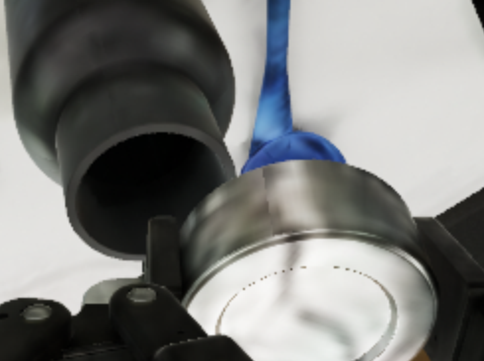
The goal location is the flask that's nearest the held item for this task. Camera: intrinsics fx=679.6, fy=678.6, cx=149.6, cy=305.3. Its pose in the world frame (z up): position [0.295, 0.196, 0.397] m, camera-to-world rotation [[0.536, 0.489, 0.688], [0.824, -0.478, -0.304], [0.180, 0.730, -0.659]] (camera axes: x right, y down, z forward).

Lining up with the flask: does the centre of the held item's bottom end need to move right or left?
left

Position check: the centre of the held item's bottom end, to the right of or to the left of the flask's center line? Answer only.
right

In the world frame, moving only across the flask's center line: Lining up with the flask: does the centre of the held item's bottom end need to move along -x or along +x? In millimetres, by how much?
-x, 8.2 mm

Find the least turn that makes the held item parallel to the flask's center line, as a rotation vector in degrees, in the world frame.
[-9, 7, 0]

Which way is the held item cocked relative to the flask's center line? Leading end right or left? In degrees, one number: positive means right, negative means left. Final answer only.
10.0

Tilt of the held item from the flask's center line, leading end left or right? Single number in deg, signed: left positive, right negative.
-10.0

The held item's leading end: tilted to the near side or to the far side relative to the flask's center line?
far side

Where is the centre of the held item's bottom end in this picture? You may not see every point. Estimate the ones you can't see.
(291, 257)

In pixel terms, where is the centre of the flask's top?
(152, 198)

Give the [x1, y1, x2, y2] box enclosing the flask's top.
[64, 122, 237, 262]

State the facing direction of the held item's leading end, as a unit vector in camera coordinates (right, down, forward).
[0.01, -0.73, 0.69]

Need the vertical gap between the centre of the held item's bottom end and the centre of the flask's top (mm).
36.6 mm
